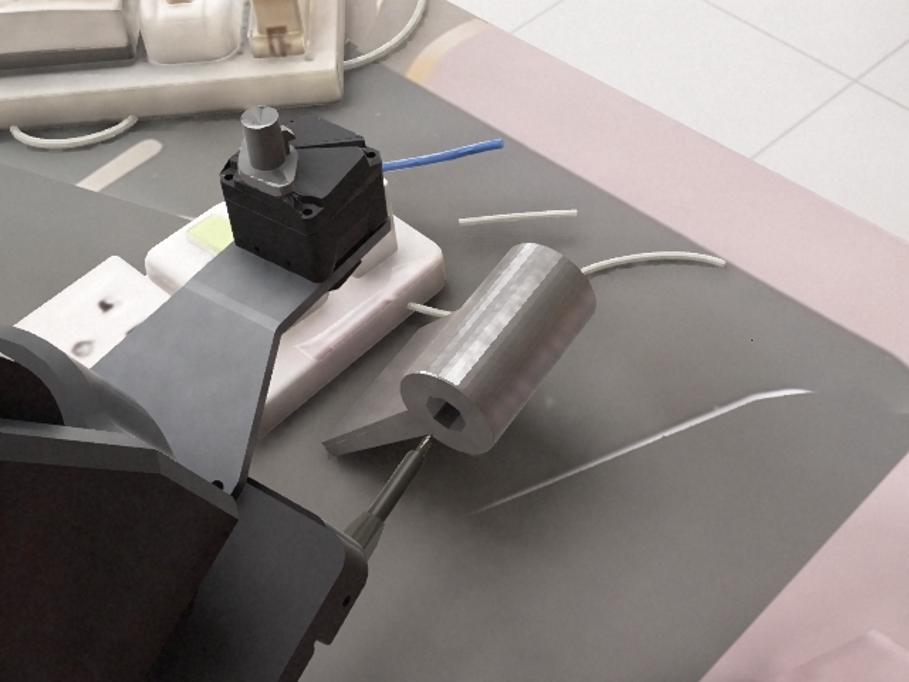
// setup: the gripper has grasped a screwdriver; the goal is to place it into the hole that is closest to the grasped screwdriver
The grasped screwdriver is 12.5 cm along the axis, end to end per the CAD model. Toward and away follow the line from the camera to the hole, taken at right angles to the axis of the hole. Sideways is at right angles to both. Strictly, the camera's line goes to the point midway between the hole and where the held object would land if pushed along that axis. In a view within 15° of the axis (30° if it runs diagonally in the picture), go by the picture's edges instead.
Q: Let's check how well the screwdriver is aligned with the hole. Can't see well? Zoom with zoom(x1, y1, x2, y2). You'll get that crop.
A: zoom(360, 370, 540, 550)
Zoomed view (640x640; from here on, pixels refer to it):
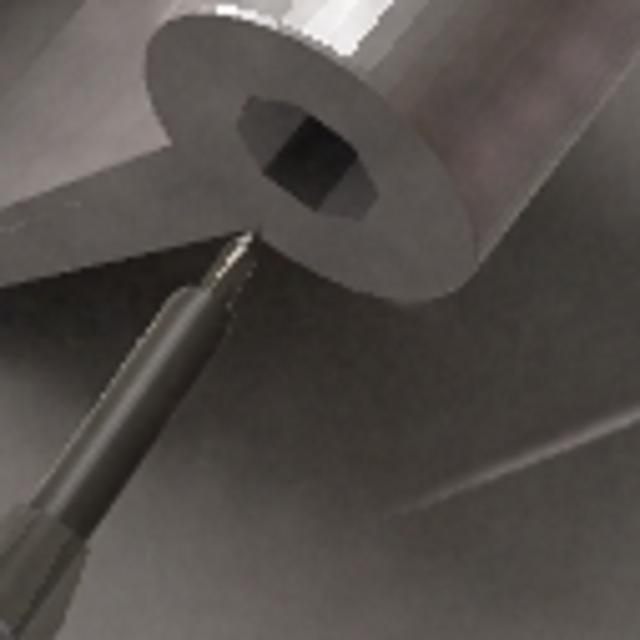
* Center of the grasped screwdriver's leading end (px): [263, 223]
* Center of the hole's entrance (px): [306, 159]
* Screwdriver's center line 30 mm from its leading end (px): [53, 529]
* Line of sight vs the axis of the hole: 62 deg
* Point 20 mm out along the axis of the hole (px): [162, 337]
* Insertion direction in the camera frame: [0.55, -0.66, 0.51]
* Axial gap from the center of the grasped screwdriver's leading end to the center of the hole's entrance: 3.7 mm
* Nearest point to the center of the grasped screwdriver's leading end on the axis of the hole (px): [280, 191]
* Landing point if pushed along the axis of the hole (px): [289, 191]
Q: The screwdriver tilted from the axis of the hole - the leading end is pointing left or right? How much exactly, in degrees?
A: Left, 4 deg
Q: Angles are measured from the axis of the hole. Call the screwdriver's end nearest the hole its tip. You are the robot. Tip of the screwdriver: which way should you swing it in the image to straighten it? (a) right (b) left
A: a
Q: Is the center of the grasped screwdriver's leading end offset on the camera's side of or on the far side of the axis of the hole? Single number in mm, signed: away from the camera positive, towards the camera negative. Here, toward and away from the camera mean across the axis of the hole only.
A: 6.1
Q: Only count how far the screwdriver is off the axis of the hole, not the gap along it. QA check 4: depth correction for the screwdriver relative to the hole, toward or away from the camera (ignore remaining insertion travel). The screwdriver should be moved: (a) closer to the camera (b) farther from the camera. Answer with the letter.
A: a
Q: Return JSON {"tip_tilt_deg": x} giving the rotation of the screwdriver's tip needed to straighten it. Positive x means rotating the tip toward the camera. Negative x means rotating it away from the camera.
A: {"tip_tilt_deg": -10}
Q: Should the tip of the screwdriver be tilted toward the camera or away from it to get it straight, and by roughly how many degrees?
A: Away from the camera, 10°
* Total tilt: 11 deg
